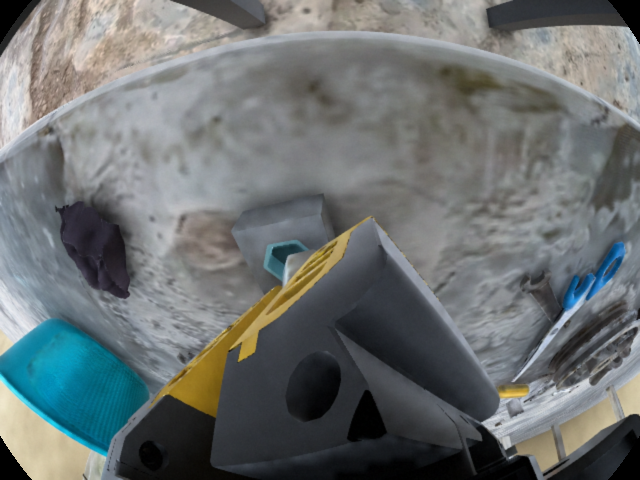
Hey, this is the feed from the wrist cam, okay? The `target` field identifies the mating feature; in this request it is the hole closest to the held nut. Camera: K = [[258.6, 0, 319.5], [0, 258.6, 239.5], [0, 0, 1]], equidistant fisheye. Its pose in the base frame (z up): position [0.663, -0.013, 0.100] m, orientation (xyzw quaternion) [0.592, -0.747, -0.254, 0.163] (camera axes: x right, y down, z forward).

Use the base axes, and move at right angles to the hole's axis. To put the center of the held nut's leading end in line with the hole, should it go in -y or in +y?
+y
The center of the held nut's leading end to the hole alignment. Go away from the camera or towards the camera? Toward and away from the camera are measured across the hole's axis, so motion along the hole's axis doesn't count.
away
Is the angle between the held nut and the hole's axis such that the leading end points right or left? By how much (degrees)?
left, 9°
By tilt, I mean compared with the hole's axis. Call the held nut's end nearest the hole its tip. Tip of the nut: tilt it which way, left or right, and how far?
9° to the right
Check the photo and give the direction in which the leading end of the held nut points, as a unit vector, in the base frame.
[0.05, 0.15, -0.99]
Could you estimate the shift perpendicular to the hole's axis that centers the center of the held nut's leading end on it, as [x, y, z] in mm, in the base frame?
[0.0, 7.6, 0.0]
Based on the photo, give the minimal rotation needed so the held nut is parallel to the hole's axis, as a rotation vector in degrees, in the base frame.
[-9, 3, 0]
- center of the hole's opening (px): (290, 263)
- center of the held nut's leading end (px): (306, 268)
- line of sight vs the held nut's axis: 42°
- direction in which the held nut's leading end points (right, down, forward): [-0.10, -0.58, 0.81]
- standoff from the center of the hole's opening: 5.2 mm
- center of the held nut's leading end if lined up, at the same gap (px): (288, 271)
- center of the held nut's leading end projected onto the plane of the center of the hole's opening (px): (308, 260)
